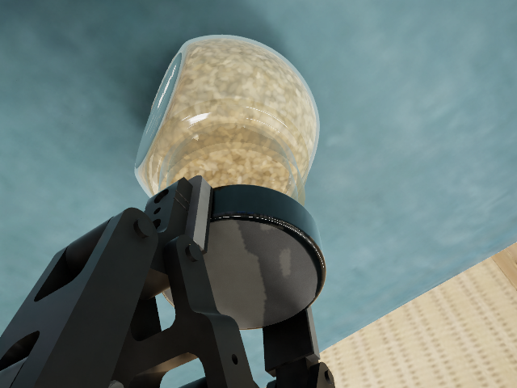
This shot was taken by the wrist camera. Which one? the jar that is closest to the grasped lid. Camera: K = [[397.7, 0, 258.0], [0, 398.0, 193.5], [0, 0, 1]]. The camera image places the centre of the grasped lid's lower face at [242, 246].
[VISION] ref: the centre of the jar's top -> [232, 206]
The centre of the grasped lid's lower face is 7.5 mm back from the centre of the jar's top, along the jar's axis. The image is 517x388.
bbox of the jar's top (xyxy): [157, 143, 304, 256]
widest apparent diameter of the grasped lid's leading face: 156 px
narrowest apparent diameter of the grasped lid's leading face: 113 px
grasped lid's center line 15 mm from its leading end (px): [241, 273]
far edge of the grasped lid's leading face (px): [247, 296]
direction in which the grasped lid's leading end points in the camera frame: [-0.01, -0.60, 0.80]
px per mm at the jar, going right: 2.4
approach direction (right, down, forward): [-0.12, -0.62, 0.78]
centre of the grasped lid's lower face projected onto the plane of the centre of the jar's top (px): [240, 234]
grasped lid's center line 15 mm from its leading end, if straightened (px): [245, 273]
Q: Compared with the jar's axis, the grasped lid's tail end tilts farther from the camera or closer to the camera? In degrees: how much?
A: closer, 2 degrees
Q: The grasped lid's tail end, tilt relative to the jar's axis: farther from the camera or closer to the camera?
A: closer
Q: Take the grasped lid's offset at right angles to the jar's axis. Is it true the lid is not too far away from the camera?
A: No
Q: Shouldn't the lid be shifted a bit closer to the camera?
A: Yes
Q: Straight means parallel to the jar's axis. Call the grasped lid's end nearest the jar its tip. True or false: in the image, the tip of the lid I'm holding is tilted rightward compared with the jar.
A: True
